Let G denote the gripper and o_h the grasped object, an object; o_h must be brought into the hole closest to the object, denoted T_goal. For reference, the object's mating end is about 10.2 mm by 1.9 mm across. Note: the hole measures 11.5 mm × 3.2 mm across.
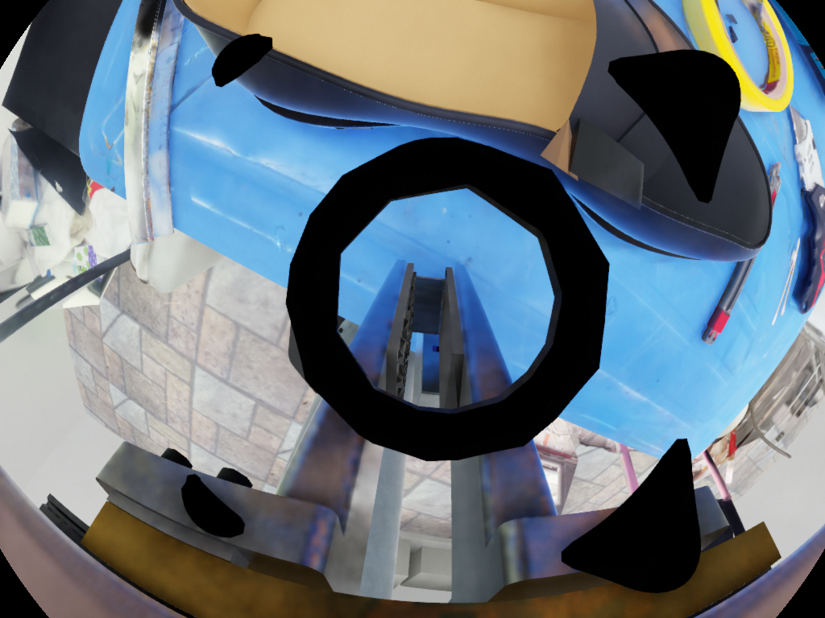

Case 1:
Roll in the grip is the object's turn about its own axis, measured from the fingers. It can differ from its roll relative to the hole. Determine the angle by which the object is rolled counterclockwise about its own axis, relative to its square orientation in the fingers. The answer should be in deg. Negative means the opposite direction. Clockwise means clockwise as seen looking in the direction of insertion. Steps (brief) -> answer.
Across its leading end, its midline runs from [409, 331] to [439, 335]
Square in the fingers, that would run from [409, 332] to [439, 334]
So it's rolled about 2° clockwise
So: -2

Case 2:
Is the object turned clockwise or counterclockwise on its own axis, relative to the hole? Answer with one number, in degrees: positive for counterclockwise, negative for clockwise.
-3

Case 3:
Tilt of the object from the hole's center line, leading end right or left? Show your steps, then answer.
Leading end at [424, 333]
20 mm back along its center line: [430, 277]
If it were straight, that would be at [435, 277]
The difference has a component of 4.8 px left
At about 3.27 px/mm, that's 4.8 / 3.27 = 1.5 mm
Its back end leans asin(1.5 / 20) = 4° that way, so its leading end points right
So: Right

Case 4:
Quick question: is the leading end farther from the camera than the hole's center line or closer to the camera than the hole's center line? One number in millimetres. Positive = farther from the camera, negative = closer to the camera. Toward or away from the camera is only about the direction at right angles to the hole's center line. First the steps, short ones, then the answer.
Leading end at [424, 333], hole at [452, 350]
Gap along the axis ≈ 7.5 mm
Pushed straight in, it lands at [421, 351]
Its miss has a component of 7.5 px closer to the camera
Scale that way ≈ 1.56 px/mm
Offset = 7.5 / 1.56 = 4.8 mm
So: -4.8
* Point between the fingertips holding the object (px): [427, 299]
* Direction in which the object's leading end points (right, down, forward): [-0.07, 0.89, 0.46]
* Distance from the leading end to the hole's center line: 11.5 mm
